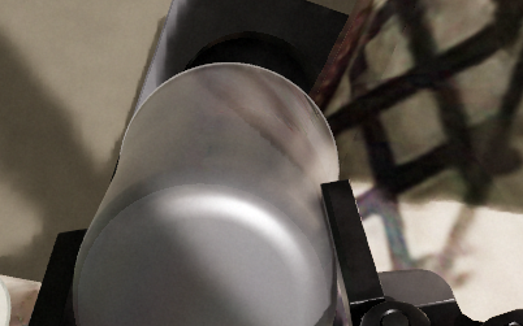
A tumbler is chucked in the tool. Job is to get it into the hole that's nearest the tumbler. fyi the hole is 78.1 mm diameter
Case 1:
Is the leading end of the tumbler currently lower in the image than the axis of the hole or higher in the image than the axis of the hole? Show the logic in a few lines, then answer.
Leading end at [228, 171], hole at [249, 106]
Gap along the axis ≈ 111.6 mm
Pushed straight in, it lands at [218, 149]
Its miss has a component of 43.0 px toward the bottom of the picture
Scale that way ≈ 1.93 px/mm
Offset = 43.0 / 1.93 = 22.3 mm
So: Lower
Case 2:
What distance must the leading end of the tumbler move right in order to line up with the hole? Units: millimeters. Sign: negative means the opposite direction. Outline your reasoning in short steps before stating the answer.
Leading end at [228, 171], hole at [249, 106]
Gap along the axis ≈ 111.6 mm
Pushed straight in, it lands at [218, 149]
Its miss has a component of 31.1 px left
Scale that way ≈ 1.93 px/mm
Offset = 31.1 / 1.93 = 16.1 mm
So: 16.1
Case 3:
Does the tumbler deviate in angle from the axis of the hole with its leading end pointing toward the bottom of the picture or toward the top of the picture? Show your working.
Leading end at [228, 171]
50 mm back along its center line: [220, 215]
If it were straight, that would be at [237, 189]
The difference has a component of 26.0 px toward the bottom of the picture
At about 3.62 px/mm, that's 26.0 / 3.62 = 7.2 mm
Its back end leans asin(7.2 / 50) = 8° that way, so its leading end points toward the top of the picture
So: Up
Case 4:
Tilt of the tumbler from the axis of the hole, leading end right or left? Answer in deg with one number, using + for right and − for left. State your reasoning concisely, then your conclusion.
Leading end at [228, 171]
50 mm back along its center line: [220, 215]
If it were straight, that would be at [237, 189]
The difference has a component of 16.9 px left
At about 3.62 px/mm, that's 16.9 / 3.62 = 4.7 mm
Its back end leans asin(4.7 / 50) = 5° that way, so its leading end points right
So: 5
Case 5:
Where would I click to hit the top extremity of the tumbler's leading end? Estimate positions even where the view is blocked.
[228, 62]
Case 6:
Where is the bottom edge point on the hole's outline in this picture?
[249, 182]
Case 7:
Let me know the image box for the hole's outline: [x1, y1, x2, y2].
[174, 31, 324, 182]
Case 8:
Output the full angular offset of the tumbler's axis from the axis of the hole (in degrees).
10
